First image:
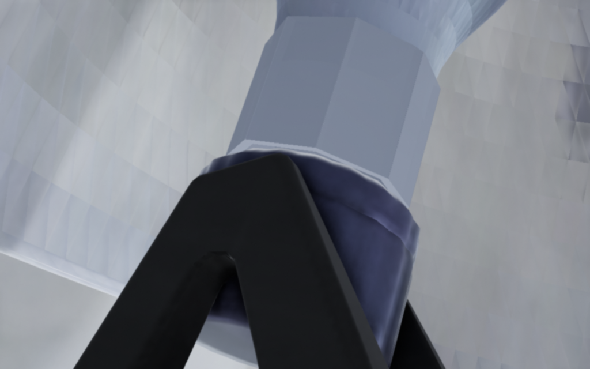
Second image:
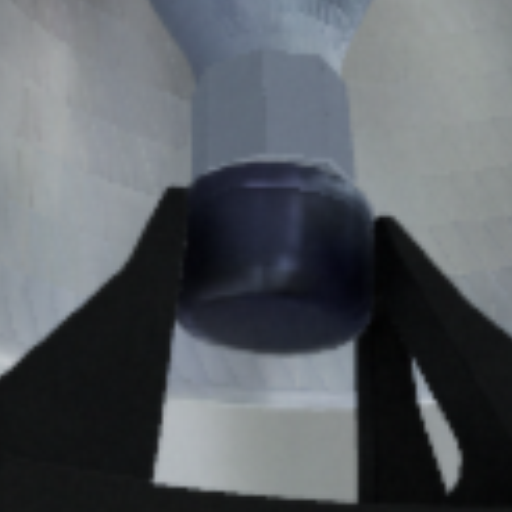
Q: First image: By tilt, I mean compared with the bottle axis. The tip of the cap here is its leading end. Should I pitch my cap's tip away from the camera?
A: No.
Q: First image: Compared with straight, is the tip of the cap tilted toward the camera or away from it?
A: The tip is tilted 9° away from the camera.
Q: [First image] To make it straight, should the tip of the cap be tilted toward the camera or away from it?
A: The tip should be tilted 9° toward the camera.
